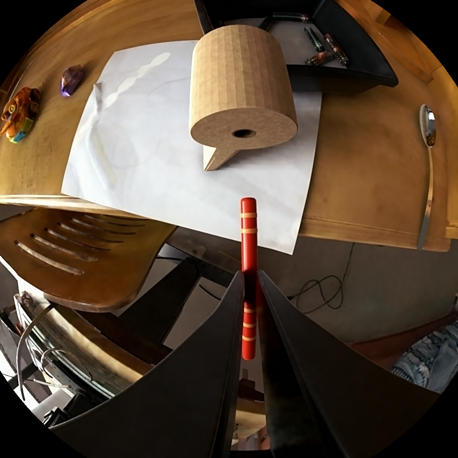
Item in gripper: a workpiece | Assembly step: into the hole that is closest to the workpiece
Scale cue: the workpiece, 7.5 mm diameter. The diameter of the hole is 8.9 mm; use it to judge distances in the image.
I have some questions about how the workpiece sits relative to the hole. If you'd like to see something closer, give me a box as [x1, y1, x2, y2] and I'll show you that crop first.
[170, 120, 360, 310]
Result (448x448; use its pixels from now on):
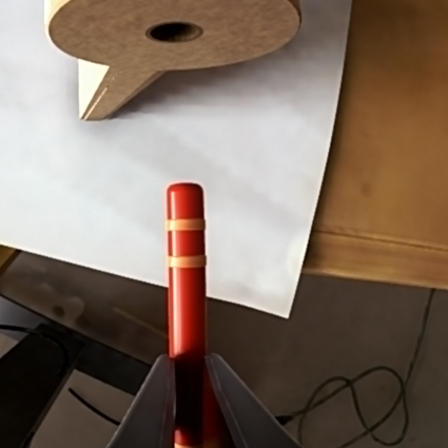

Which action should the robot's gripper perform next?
Tilt the workpiece's back end 4° away from the camera, pivoting on its leading end. Move the workpiece 1 mm left and 7 mm towards the camera. Then guide it straight in.

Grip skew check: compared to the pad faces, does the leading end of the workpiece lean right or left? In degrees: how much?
0°
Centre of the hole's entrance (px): x=174, y=33
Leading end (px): x=184, y=183
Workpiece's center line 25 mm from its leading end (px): x=187, y=314
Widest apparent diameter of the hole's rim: 49 px
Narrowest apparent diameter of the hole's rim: 18 px
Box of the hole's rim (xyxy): [149, 23, 198, 41]
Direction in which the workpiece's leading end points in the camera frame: [-0.03, -1.00, -0.04]
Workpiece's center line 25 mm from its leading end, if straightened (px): x=187, y=312
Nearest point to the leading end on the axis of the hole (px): x=181, y=182
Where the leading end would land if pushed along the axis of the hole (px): x=177, y=45
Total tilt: 4°
